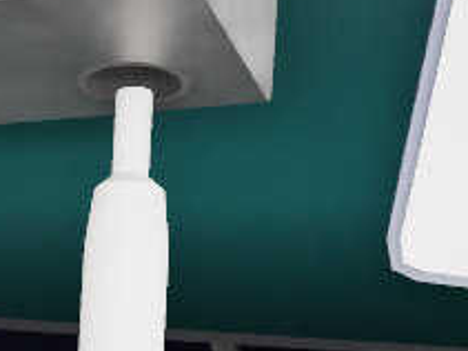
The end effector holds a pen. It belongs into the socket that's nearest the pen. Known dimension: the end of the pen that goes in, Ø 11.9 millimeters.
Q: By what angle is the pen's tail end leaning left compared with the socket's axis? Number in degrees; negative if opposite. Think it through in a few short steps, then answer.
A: Leading end at (134, 93)
30 mm back along its center line: (122, 302)
If it were straight, that would be at (121, 303)
The difference has a component of 1.2 px right
At about 7.02 px/mm, that's 1.2 / 7.02 = 0.2 mm
Its tail end leans asin(0.2 / 30) = 0° that way
Answer: 0
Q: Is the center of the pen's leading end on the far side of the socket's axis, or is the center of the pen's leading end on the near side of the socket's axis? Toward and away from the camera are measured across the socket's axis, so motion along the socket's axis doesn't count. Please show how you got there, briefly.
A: Leading end at (134, 93), socket at (133, 83)
Gap along the axis ≈ 0.6 mm
Pushed straight in, it lands at (134, 89)
Its miss has a component of 5.3 px to the far side
Scale that way ≈ 2.53 px/mm
Offset = 5.3 / 2.53 = 2.1 mm
Answer: Far side
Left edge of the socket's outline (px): (85, 82)
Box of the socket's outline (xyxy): [85, 65, 182, 100]
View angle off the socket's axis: 70°
